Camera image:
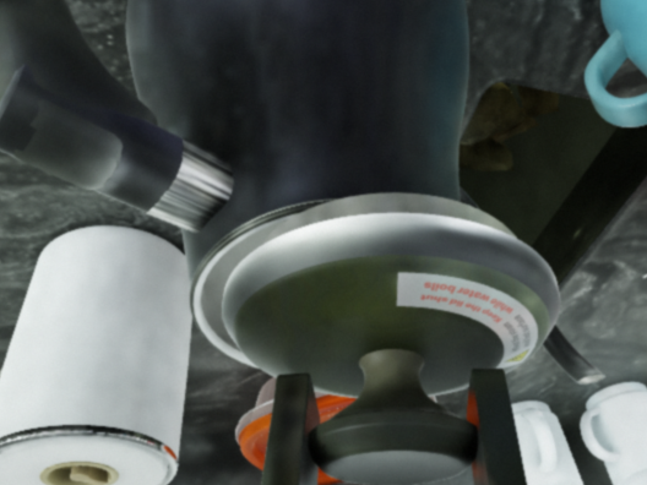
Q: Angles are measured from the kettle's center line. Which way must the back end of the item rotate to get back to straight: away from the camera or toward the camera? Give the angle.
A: Toward the camera, 7°
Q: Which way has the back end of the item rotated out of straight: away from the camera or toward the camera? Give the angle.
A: Away from the camera, 7°
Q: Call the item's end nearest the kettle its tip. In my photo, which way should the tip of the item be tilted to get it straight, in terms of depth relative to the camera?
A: Away from the camera
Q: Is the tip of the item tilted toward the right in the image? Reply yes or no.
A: yes
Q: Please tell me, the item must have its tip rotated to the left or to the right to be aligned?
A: To the left.
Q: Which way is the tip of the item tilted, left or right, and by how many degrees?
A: Right, 8 degrees
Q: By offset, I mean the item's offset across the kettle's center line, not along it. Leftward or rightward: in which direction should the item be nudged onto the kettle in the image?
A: Leftward
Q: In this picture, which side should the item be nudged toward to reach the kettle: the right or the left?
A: It should be nudged toward the left.
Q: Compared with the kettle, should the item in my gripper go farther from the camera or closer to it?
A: It should go farther from the camera.
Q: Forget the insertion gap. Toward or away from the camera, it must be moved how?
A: Away from the camera
